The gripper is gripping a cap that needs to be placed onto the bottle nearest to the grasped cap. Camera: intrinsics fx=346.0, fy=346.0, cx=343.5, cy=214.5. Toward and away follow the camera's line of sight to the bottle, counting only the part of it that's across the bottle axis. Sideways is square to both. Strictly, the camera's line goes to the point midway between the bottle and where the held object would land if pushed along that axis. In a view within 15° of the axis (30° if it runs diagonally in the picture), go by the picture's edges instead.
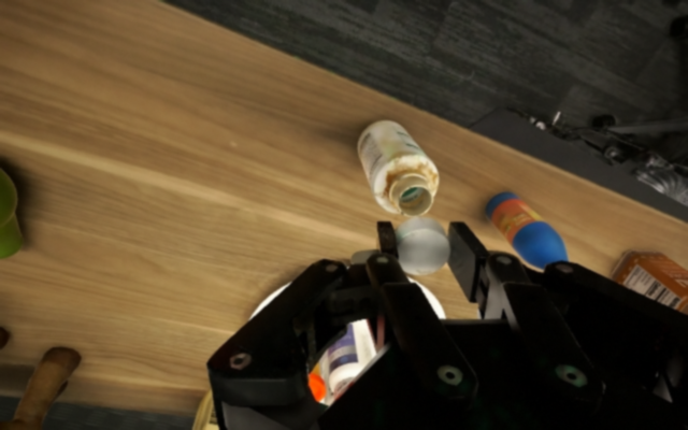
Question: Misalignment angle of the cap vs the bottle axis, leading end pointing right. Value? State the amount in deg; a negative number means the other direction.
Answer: 4.2
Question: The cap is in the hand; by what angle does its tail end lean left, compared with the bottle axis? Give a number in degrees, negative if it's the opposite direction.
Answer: 4.2
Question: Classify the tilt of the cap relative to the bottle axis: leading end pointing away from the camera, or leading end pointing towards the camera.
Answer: Away
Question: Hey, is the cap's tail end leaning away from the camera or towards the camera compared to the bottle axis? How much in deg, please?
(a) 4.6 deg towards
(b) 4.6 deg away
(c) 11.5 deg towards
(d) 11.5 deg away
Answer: a
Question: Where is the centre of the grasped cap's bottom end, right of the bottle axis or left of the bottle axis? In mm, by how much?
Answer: 7.9 mm left
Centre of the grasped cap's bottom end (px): (418,240)
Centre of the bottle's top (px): (415,201)
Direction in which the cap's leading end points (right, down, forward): [0.01, -0.49, 0.87]
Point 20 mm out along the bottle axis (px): (425,220)
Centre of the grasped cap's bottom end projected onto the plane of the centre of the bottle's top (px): (402,206)
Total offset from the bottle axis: 8.0 mm
